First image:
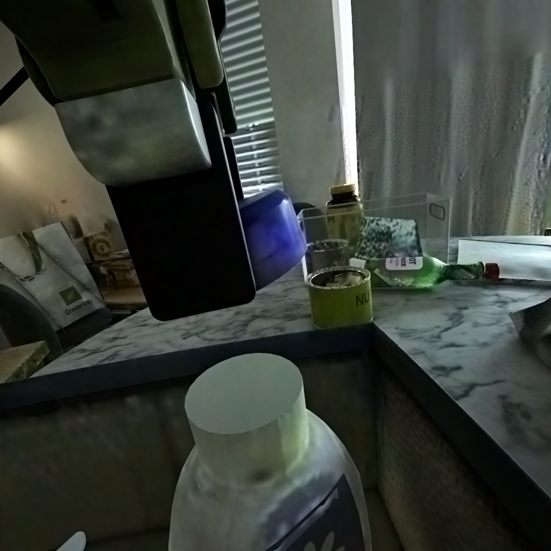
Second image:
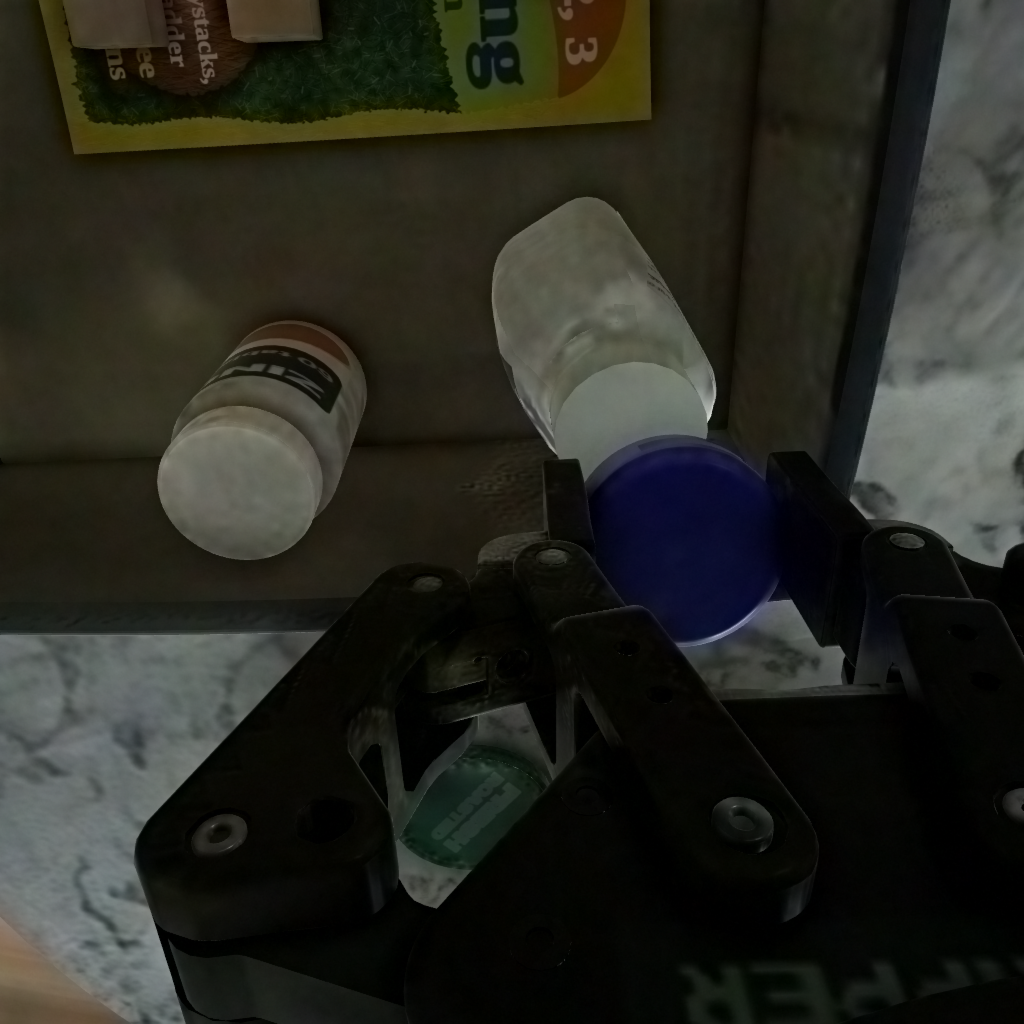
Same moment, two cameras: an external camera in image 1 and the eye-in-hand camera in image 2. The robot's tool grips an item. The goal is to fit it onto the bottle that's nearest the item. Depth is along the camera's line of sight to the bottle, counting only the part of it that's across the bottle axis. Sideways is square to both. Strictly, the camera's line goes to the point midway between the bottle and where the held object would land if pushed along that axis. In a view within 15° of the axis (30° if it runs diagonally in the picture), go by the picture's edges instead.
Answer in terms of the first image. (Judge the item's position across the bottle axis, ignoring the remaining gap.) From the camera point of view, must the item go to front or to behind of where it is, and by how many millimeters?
To front, 2 mm

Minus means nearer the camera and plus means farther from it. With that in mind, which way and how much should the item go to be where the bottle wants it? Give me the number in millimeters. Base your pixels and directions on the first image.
-2 mm

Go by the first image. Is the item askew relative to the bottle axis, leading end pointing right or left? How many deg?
Right, 14 deg

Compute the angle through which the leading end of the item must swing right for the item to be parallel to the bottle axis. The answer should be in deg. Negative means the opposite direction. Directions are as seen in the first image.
-14
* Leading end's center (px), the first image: (242, 273)
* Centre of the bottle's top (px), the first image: (243, 385)
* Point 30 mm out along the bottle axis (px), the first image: (224, 295)
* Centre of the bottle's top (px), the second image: (631, 434)
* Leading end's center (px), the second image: (667, 527)
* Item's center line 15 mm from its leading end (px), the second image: (681, 549)
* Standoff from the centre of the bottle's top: 35 mm
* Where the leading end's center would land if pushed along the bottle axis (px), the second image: (641, 456)
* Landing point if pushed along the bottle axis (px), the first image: (262, 377)
